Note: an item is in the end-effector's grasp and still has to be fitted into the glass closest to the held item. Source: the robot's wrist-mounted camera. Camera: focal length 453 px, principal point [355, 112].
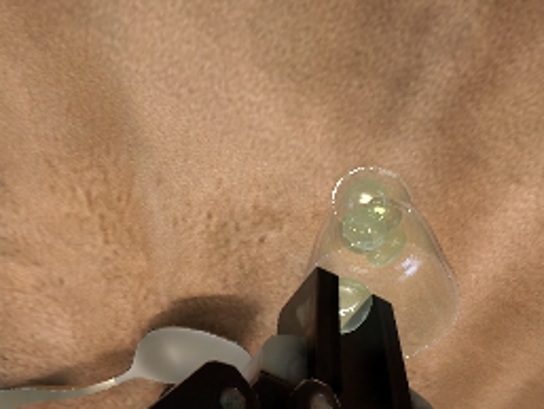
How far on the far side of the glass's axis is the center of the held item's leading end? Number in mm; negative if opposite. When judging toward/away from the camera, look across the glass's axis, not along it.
-8

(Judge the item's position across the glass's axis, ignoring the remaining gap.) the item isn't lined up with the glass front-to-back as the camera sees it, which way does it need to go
back, away from the camera
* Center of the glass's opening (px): [379, 306]
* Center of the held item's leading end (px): [340, 297]
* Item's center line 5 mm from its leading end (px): [340, 309]
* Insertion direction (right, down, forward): [-0.01, -0.39, 0.92]
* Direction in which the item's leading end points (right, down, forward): [-0.03, -0.33, 0.94]
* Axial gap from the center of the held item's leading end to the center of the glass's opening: 4 mm
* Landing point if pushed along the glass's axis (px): [340, 286]
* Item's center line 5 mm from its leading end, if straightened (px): [340, 310]
